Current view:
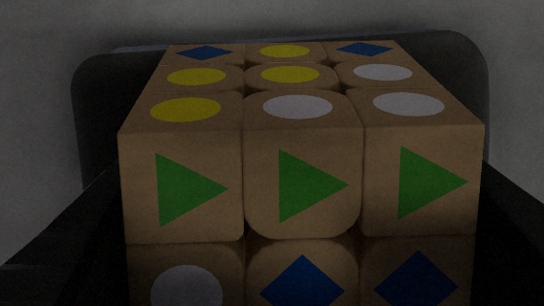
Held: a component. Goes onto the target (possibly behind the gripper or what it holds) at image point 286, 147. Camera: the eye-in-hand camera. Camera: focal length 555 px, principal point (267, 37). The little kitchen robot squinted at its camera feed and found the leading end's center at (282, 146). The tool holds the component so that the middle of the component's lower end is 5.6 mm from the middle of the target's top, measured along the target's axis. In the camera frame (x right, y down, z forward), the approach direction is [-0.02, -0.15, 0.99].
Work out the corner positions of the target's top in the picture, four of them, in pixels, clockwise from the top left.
(70, 69), (487, 40), (488, 221), (92, 251)

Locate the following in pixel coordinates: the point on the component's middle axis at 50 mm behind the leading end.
(301, 270)

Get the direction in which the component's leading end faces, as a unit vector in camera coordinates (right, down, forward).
[-0.03, -0.23, 0.97]

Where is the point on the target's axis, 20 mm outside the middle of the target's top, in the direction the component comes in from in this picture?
(290, 177)

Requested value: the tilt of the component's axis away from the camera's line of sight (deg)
25 deg

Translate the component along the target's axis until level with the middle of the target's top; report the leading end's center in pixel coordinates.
(281, 139)

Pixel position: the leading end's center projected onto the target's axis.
(287, 155)

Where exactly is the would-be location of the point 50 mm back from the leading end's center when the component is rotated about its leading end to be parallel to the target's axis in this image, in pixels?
(298, 247)

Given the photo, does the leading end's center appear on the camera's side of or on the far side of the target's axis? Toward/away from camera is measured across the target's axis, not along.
camera's side

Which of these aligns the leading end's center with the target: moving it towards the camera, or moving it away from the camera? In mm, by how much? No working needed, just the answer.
away, 2.4 mm

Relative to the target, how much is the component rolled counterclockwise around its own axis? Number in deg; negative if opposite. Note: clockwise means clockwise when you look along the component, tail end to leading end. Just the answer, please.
-3

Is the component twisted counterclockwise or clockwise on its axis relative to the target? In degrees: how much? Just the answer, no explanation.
clockwise, 3 deg

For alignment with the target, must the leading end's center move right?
yes

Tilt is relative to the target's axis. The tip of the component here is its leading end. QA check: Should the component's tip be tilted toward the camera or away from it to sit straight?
The tip should be tilted 5° away from the camera.

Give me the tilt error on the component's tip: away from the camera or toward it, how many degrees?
Toward the camera, 5°
